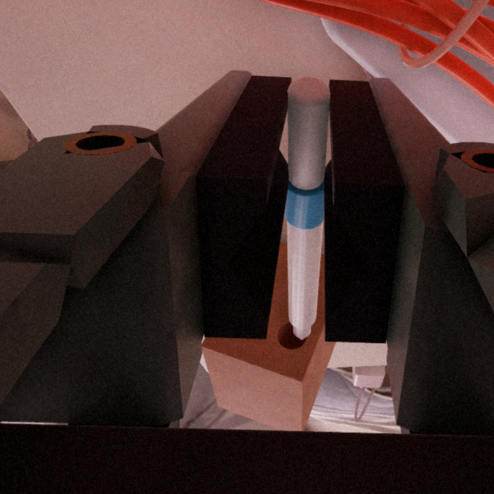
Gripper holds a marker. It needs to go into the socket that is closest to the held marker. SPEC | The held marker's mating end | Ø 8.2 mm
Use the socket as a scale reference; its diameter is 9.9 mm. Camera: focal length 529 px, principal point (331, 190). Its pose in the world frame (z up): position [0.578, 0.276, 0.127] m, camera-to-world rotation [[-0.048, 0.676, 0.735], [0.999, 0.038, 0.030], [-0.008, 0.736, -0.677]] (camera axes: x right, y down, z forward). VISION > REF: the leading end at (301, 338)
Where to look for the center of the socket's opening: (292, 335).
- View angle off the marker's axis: 24 degrees
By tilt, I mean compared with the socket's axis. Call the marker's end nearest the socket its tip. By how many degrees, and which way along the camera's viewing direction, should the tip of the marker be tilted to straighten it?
3° toward the camera
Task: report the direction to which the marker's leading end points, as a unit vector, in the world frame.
[1.00, -0.01, -0.06]
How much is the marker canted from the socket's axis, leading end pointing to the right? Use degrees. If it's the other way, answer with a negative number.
0
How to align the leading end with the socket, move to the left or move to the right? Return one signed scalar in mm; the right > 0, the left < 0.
-3
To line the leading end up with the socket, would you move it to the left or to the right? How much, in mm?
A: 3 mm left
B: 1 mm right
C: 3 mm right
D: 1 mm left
A
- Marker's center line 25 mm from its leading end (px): (302, 301)
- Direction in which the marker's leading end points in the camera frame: [-0.06, 0.63, 0.77]
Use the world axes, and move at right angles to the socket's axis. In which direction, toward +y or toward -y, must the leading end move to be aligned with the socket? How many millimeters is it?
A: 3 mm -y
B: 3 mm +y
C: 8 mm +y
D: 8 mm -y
A
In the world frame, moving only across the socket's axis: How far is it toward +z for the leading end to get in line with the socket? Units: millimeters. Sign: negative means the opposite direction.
-4
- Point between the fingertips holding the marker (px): (308, 135)
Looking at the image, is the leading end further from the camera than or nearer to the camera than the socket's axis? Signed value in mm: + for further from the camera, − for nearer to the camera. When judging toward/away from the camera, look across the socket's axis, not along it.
-4
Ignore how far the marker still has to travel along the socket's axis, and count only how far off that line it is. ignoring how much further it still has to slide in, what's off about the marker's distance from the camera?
it's too close
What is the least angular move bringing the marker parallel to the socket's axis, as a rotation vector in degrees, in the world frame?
[0, -3, 0]
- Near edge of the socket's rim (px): (292, 349)
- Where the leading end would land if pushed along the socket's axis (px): (301, 346)
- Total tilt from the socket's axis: 3 degrees
